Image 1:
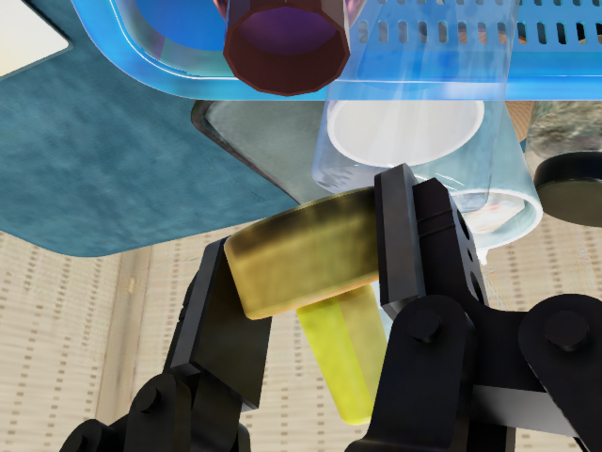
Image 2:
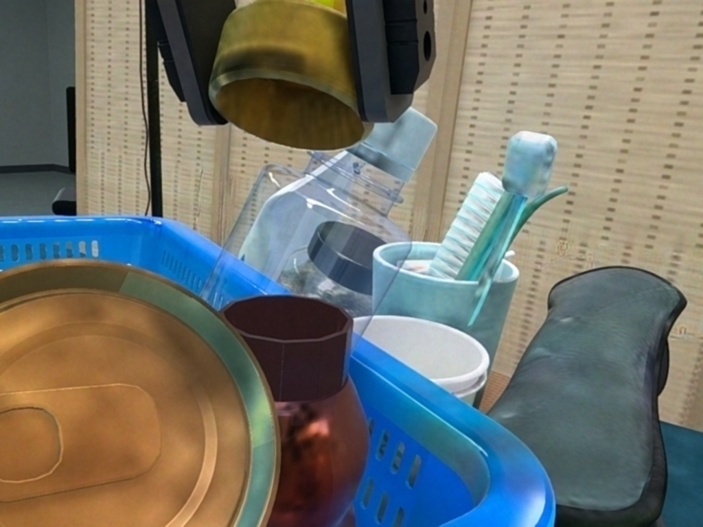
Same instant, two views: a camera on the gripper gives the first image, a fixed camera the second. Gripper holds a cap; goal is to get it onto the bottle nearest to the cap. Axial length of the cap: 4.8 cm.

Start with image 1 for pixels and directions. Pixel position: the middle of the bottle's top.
(286, 54)
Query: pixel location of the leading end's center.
(305, 214)
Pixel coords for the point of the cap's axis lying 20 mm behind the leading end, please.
(332, 295)
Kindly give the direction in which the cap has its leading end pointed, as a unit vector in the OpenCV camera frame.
[-0.32, -0.94, 0.10]
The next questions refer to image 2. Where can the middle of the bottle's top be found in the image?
(286, 315)
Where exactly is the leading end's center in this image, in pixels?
(290, 118)
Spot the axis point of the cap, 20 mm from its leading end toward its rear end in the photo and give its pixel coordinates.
(306, 46)
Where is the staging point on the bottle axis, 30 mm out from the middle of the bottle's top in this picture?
(294, 202)
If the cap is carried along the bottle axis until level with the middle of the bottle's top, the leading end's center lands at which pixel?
(279, 309)
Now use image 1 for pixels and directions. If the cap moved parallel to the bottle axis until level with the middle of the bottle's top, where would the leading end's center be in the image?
(302, 54)
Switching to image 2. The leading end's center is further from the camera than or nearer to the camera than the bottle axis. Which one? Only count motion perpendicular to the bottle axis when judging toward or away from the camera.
Further
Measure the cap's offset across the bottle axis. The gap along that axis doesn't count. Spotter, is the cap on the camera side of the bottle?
No
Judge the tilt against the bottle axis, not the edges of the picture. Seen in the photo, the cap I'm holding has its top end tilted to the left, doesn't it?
No
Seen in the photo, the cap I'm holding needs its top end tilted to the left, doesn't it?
Yes
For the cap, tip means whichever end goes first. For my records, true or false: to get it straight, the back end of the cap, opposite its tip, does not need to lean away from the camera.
True
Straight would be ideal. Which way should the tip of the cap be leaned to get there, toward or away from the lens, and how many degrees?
Away from the lens, 26°
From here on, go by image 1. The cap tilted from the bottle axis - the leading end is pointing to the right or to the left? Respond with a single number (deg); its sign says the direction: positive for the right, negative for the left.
-18
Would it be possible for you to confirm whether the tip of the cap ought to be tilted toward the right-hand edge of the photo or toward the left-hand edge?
It ought to be tilted toward the right-hand edge.
